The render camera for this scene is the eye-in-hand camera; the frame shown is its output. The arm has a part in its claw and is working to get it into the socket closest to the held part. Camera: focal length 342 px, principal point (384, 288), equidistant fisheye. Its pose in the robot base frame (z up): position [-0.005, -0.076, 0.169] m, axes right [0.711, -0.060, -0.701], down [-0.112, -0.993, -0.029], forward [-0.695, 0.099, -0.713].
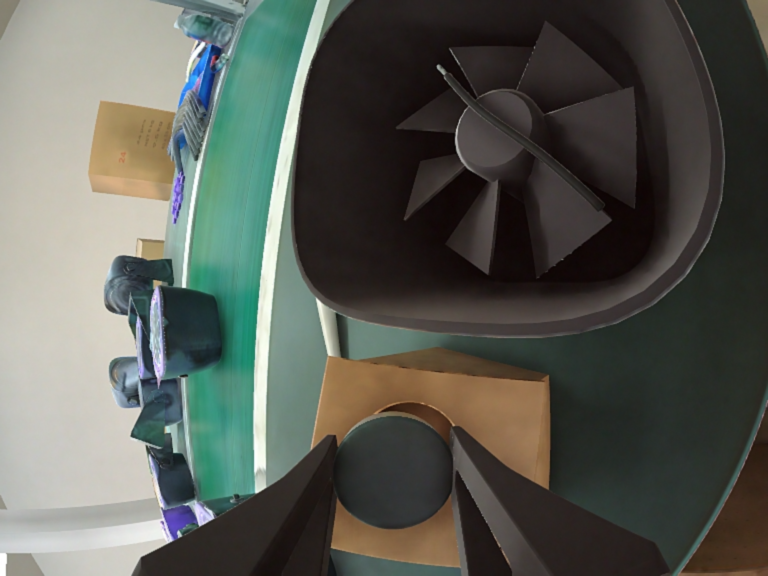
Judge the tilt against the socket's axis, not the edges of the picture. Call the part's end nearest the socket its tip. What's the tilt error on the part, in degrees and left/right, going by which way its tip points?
5° left
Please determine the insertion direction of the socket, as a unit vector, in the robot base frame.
[-0.61, -0.28, -0.74]
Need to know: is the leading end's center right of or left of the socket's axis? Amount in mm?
Left, 5 mm
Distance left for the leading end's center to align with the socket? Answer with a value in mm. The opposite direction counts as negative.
-5
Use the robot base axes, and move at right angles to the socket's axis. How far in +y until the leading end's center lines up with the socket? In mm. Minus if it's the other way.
3
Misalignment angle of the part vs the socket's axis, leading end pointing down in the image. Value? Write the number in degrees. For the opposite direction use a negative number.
-7
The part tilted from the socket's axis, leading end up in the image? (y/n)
Yes
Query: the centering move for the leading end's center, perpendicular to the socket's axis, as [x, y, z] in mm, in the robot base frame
[3.6, 2.6, -3.9]
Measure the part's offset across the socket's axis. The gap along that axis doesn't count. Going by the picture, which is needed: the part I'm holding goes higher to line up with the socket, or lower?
higher
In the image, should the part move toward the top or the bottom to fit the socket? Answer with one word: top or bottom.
top
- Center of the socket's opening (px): (408, 454)
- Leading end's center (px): (392, 464)
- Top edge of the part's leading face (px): (392, 411)
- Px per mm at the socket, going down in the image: 2.6
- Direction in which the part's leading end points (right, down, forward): [0.01, 0.25, 0.97]
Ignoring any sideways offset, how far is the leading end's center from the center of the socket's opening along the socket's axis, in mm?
Unclear from nearly end-on: about 1 to 15 mm. A side view would help.
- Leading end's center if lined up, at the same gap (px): (407, 456)
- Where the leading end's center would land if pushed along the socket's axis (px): (394, 461)
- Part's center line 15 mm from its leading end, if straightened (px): (388, 470)
